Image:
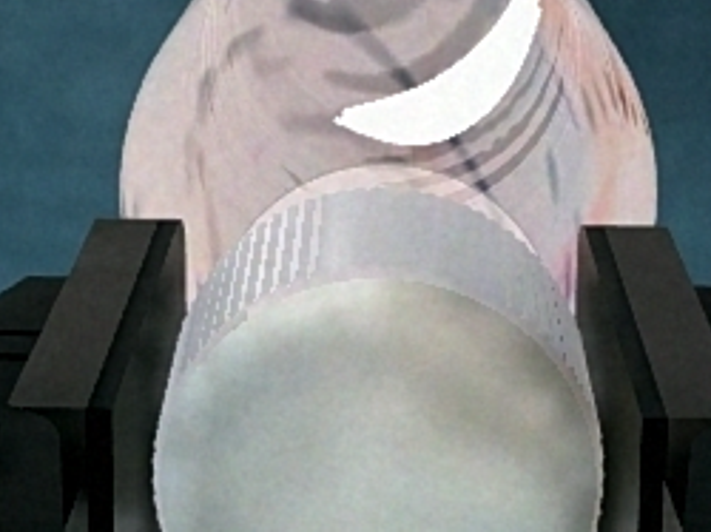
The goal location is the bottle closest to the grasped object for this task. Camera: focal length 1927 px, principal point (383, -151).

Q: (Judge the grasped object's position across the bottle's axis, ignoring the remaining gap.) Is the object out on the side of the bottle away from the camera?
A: No
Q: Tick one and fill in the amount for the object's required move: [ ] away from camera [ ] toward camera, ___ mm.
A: Away from camera, 4.5 mm
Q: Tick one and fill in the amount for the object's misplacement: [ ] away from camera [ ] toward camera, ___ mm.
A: Toward camera, 4.5 mm
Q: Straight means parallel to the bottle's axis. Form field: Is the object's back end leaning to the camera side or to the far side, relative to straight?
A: The back end leans 4° to the far side.
